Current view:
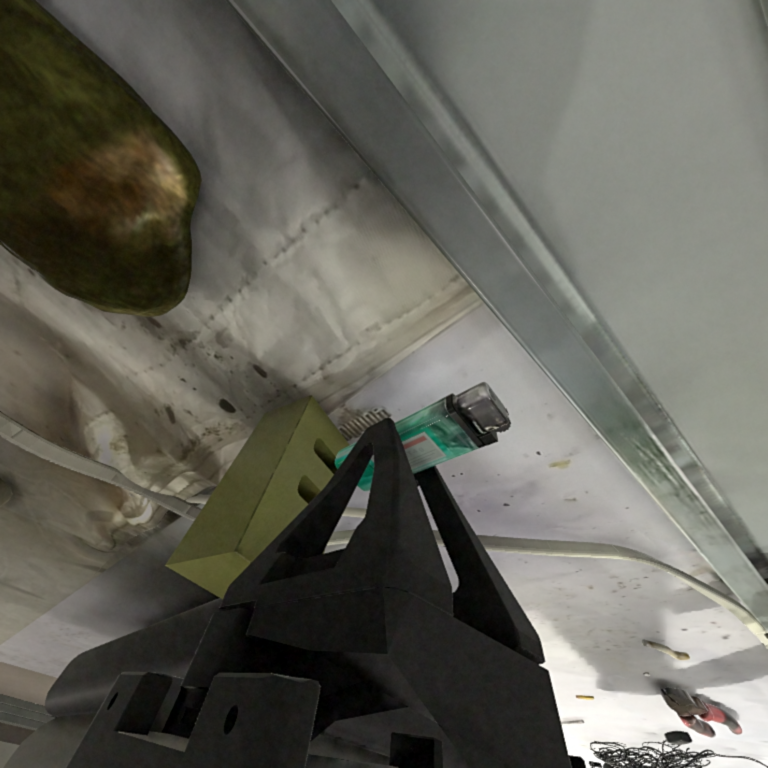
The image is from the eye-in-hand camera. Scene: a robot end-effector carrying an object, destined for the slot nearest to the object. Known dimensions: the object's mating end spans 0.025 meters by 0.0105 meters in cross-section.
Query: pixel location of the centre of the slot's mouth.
(314, 496)

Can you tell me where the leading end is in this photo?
(352, 471)

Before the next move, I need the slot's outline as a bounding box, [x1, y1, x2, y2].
[297, 475, 329, 518]

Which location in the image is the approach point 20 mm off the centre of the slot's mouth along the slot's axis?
(346, 488)

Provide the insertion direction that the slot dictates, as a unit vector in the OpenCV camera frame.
[-0.89, 0.33, 0.33]

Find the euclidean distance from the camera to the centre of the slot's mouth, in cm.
17.1 cm

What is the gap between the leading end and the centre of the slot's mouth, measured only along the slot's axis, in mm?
26.0

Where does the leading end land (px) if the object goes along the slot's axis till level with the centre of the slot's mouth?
(310, 483)

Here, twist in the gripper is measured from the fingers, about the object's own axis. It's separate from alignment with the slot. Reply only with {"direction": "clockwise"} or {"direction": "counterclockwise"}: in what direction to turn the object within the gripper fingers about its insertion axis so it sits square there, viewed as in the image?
{"direction": "counterclockwise"}

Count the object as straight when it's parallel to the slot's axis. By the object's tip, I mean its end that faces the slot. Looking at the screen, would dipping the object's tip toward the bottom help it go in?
No

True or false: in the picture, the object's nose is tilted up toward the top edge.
False

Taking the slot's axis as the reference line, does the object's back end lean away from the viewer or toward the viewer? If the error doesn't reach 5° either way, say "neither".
toward

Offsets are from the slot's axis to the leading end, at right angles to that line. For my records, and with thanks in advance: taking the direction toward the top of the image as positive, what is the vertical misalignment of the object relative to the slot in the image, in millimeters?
+7.3 mm

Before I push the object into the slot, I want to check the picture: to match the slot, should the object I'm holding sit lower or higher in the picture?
lower

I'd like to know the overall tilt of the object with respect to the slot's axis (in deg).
14
